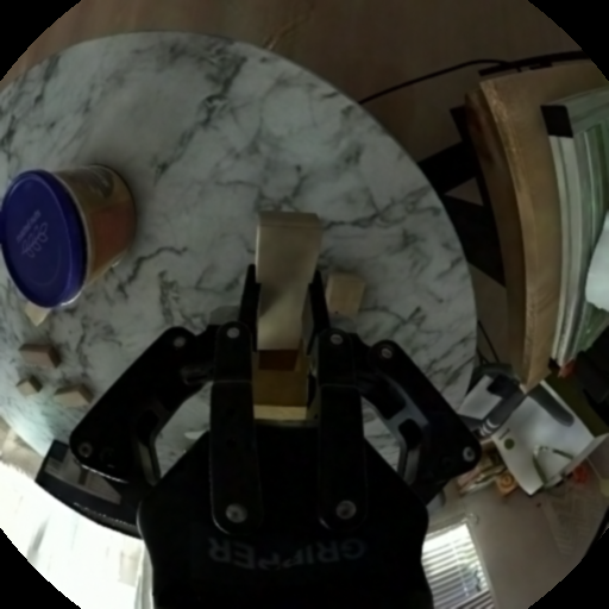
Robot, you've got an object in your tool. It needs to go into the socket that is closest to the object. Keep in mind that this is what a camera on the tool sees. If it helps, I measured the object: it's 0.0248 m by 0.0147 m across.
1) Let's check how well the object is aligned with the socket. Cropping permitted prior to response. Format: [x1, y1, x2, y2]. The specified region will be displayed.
[140, 170, 390, 420]
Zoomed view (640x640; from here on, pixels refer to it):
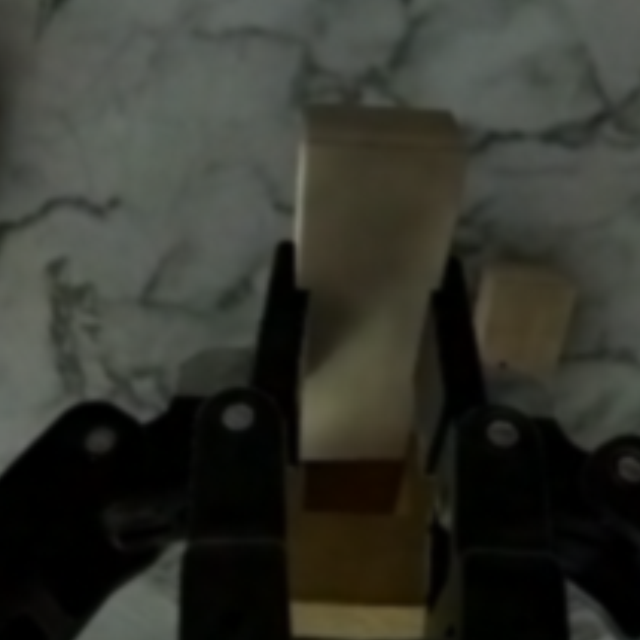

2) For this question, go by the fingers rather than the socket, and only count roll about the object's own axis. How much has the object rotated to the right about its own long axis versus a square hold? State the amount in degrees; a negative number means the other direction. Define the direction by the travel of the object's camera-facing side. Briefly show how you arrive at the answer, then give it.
Across its leading end, its midline runs from (291, 436) to (399, 433)
Square in the fingers, that would run from (291, 431) to (400, 437)
So it's rolled about 6° to the right
Answer: 6

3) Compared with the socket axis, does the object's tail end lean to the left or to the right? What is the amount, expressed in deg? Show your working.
Leading end at (346, 434)
50 mm back along its center line: (367, 255)
If it were straight, that would be at (369, 263)
The difference has a component of 3.9 px to the left
At about 5.76 px/mm, that's 3.9 / 5.76 = 0.7 mm
Its tail end leans asin(0.7 / 50) = 1° that way, so its leading end points to the right
Answer: Left, 1 deg

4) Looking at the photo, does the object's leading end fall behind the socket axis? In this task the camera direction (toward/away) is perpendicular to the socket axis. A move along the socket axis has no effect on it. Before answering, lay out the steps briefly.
Leading end at (346, 434), socket at (356, 485)
Gap along the axis ≈ 14.8 mm
Pushed straight in, it lands at (341, 470)
Its miss has a component of 13.0 px away from the viewer
Scale that way ≈ 3.46 px/mm
Offset = 13.0 / 3.46 = 3.8 mm
Answer: Yes

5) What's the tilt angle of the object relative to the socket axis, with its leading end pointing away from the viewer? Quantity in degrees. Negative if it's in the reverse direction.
-3
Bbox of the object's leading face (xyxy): [290, 409, 404, 462]
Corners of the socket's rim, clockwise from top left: (304, 455), (407, 461), (410, 516), (300, 510)
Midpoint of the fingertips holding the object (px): (364, 284)
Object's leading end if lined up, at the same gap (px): (361, 450)
